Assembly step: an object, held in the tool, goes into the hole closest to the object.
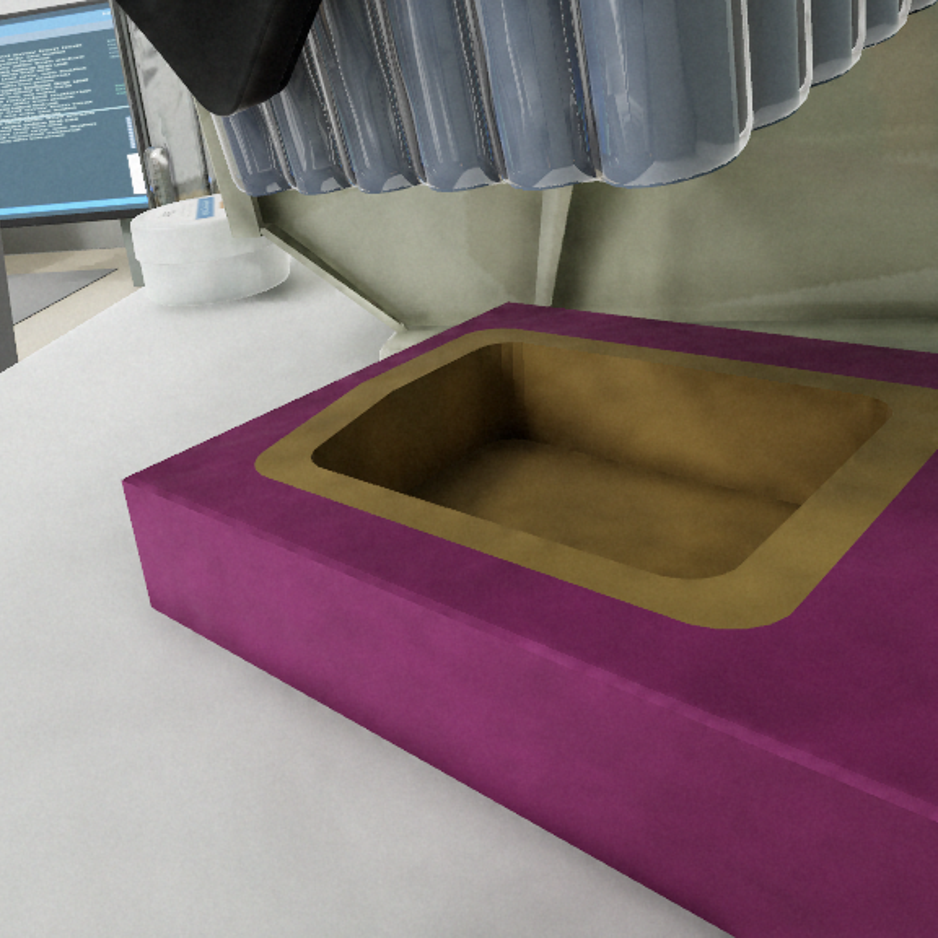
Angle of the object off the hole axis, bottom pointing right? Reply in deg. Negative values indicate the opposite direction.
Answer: 8
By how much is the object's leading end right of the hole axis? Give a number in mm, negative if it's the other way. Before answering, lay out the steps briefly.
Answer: Bottom at (545,104), hole at (573,427)
Gap along the axis ≈ 47.4 mm
Pushed straight in, it lands at (553,481)
Its miss has a component of 20.5 px left
Scale that way ≈ 7.34 px/mm
Offset = 20.5 / 7.34 = 2.8 mm
So: -2.8
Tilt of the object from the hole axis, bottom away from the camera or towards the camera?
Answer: Away
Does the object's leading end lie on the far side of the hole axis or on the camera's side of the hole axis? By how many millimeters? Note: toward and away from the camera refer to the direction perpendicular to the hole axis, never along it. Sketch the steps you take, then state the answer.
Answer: Bottom at (545,104), hole at (573,427)
Gap along the axis ≈ 47.4 mm
Pushed straight in, it lands at (553,481)
Its miss has a component of 53.4 px towards the camera
Scale that way ≈ 2.99 px/mm
Offset = 53.4 / 2.99 = 17.9 mm
So: Camera's side, 17.9 mm
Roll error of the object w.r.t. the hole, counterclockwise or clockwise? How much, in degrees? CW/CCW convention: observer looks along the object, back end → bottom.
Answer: Clockwise, 1 degree
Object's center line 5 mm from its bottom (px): (537,57)
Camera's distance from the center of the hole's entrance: 14.6 cm
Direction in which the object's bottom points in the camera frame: [0.28, 0.83, 0.49]
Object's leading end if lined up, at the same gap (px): (569,87)
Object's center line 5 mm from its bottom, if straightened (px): (544,55)
